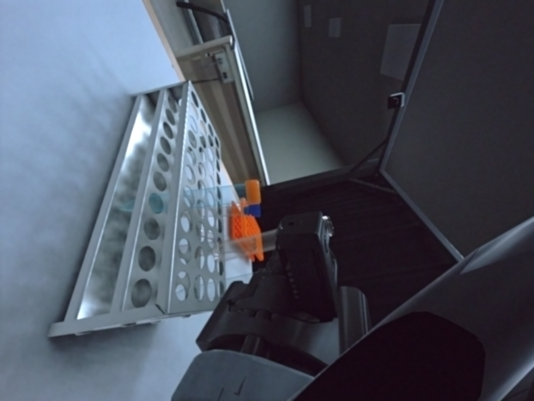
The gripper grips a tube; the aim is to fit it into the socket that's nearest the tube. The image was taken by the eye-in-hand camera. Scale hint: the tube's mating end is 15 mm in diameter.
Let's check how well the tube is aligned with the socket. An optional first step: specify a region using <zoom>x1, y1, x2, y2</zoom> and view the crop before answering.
<zoom>170, 210, 270, 310</zoom>
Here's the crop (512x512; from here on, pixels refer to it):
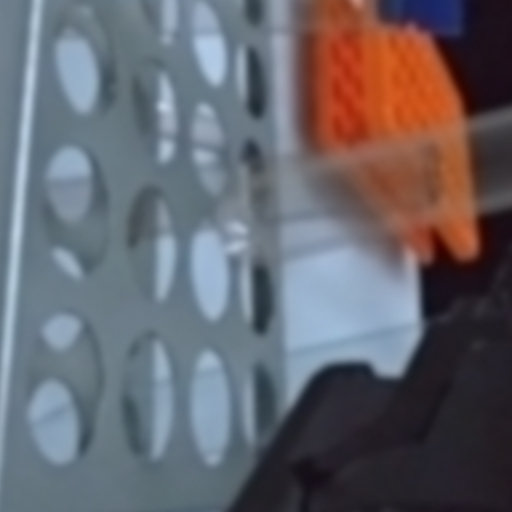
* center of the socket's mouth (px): [154, 243]
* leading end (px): [220, 228]
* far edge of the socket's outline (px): [178, 238]
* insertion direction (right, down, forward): [-0.98, 0.20, 0.07]
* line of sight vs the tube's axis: 63°
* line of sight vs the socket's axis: 64°
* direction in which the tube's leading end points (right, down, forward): [-0.96, 0.27, 0.13]
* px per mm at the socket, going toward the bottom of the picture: 6.3
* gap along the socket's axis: 10.7 mm
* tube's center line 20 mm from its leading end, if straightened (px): [337, 207]
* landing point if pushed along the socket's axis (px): [158, 240]
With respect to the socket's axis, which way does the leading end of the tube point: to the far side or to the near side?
far side
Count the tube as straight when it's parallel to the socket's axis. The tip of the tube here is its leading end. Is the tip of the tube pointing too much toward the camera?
No
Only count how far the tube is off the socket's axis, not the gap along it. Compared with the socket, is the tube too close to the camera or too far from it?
Too far
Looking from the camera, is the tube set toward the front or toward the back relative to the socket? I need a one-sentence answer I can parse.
It is set toward the back.
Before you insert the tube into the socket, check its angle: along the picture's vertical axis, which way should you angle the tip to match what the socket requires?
Up
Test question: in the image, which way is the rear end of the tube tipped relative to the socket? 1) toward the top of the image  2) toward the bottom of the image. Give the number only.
1
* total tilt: 5°
